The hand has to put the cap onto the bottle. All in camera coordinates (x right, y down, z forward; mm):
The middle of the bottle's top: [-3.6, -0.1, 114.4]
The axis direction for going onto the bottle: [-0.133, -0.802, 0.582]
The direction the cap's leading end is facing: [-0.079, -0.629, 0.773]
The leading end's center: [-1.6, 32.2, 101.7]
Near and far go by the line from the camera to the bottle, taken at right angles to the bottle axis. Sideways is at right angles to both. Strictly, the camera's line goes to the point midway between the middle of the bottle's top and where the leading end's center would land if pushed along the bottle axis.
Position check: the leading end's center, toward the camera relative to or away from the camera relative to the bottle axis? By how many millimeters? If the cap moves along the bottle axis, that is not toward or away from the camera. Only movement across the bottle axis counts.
Away, 8.5 mm
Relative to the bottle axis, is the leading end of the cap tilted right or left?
Right
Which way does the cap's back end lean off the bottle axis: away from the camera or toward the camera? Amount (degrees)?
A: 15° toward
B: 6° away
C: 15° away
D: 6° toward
A
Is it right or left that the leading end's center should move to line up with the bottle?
Right
